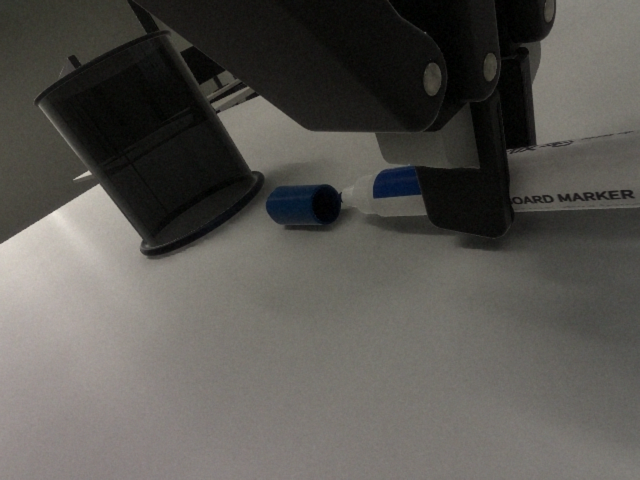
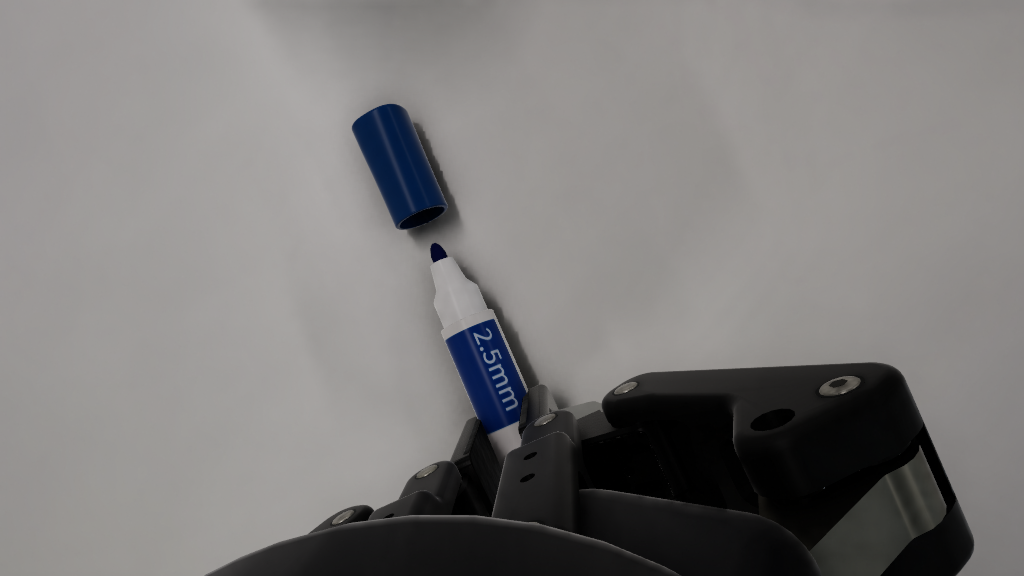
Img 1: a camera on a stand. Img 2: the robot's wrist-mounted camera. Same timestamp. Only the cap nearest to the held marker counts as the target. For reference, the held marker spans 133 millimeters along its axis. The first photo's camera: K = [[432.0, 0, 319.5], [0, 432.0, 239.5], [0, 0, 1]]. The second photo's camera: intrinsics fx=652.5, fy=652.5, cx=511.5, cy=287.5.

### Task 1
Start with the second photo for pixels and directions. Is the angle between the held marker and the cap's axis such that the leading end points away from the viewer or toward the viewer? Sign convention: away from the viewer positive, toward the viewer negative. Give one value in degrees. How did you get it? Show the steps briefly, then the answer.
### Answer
If it were straight, the held marker would be seen about 77° from end-on
It's seen about 75° from end-on
Its rear end leans 77 - 75 = 2° toward the viewer, so its leading end points away from the viewer
Answer: 2
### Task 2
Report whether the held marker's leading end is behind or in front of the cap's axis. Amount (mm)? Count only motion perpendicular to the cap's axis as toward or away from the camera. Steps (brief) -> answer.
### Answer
The second photo: leading end at [433, 243], cap at [422, 217]
The first photo: leading end at [338, 197], cap at [326, 204]
Let g be the gap along the axis, d the offset away from the second photo's camera, and s the offset to the right in the second photo
s ≈ 0.0 mm
In the second photo it looks 7.7 mm out along the axis: 0.97 g + 0.26 d = 7.7
In the first photo it looks -2.5 mm across the axis (down is positive): 0.91 d - 0.42 s = -2.5
Solving: g = 8.7 mm, d = -2.7 mm
Answer: In front, 2.7 mm
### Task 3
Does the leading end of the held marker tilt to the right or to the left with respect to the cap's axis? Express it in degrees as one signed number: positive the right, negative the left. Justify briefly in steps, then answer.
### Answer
Leading end at [433, 243]
50 mm back along its center line: [504, 408]
If it were straight, that would be at [505, 407]
The difference has a component of 0.7 px to the left
At about 3.69 px/mm, that's 0.7 / 3.69 = 0.2 mm
Its rear end leans asin(0.2 / 50) = 0° that way
Answer: 0
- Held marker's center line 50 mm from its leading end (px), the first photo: [448, 186]
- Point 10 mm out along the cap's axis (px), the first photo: [342, 204]
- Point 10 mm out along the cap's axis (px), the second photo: [435, 249]
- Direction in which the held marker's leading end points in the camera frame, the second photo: [-0.40, -0.90, 0.15]
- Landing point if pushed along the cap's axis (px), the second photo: [421, 215]
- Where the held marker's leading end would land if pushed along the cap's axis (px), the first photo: [323, 198]
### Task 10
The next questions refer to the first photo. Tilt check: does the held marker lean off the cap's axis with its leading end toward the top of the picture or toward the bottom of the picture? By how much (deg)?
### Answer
Down, 2°
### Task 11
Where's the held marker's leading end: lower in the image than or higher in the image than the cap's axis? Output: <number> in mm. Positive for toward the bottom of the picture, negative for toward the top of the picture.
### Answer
-2.6
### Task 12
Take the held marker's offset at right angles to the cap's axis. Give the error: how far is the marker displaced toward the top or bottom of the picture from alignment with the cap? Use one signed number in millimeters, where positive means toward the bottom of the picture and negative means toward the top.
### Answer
-2.6 mm
